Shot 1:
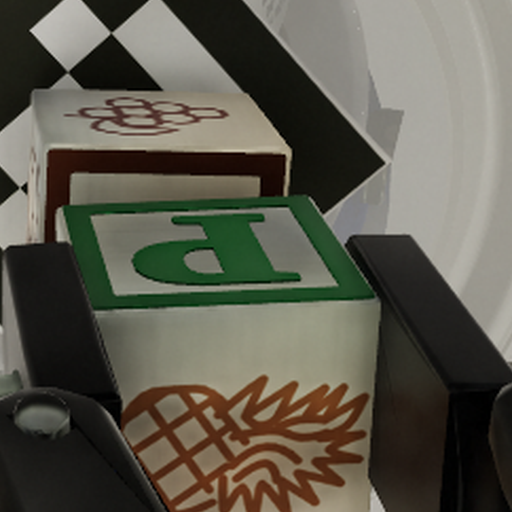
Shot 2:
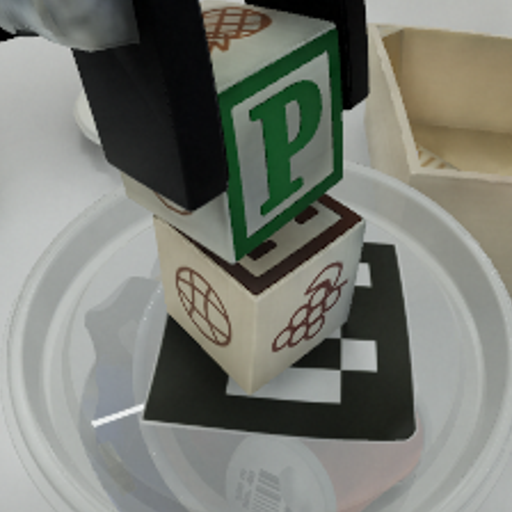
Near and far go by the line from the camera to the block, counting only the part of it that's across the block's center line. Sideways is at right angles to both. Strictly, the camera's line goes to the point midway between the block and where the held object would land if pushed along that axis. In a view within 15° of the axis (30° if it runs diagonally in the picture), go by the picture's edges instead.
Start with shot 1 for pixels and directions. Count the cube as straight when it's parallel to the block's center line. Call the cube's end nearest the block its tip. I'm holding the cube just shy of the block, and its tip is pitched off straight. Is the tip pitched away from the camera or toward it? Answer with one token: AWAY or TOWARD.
TOWARD
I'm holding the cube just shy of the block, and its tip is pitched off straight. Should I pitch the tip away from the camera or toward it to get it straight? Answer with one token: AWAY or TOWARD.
AWAY
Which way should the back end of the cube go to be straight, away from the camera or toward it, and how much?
Toward the camera, 4.2 degrees.
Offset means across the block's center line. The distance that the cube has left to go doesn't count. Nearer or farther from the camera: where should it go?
nearer
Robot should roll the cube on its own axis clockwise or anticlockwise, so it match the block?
clockwise
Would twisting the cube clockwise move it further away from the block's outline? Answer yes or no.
No
